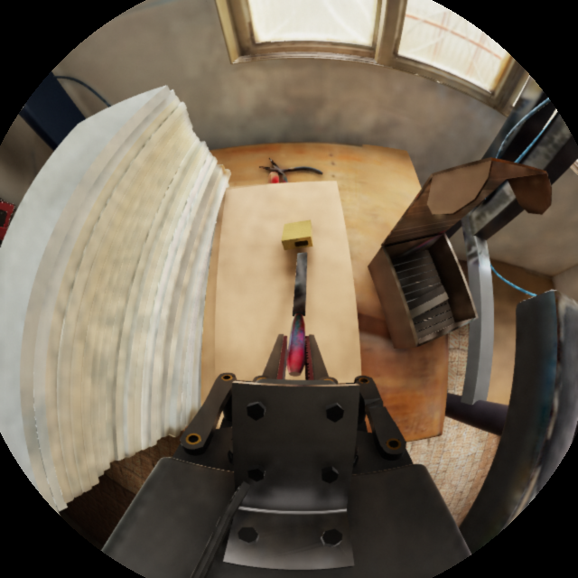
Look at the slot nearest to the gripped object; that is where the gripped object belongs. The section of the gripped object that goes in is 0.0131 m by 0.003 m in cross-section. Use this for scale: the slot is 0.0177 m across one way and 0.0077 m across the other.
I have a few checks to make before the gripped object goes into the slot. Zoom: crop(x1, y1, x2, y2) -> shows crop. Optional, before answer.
crop(270, 190, 370, 290)
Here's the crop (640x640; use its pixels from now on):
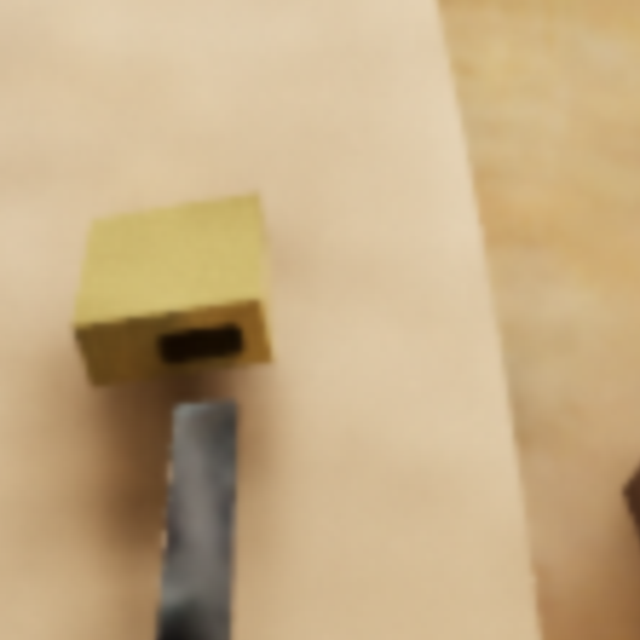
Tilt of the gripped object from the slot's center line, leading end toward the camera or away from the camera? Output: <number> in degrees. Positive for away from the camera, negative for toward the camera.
0
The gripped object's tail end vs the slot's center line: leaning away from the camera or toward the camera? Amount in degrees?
0 deg
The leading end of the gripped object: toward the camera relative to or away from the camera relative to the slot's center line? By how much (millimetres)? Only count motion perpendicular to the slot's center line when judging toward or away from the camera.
Away, 10 mm
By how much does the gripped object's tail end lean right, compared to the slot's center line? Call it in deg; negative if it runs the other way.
0
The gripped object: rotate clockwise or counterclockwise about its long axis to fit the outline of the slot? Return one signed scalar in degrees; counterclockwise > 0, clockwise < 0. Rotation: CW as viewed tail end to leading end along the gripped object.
+3
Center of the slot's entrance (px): (201, 344)
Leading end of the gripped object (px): (207, 406)
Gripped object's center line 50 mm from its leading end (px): (198, 574)
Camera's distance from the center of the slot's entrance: 29.0 cm
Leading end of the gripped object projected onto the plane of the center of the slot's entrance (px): (208, 383)
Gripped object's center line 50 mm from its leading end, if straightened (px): (199, 575)
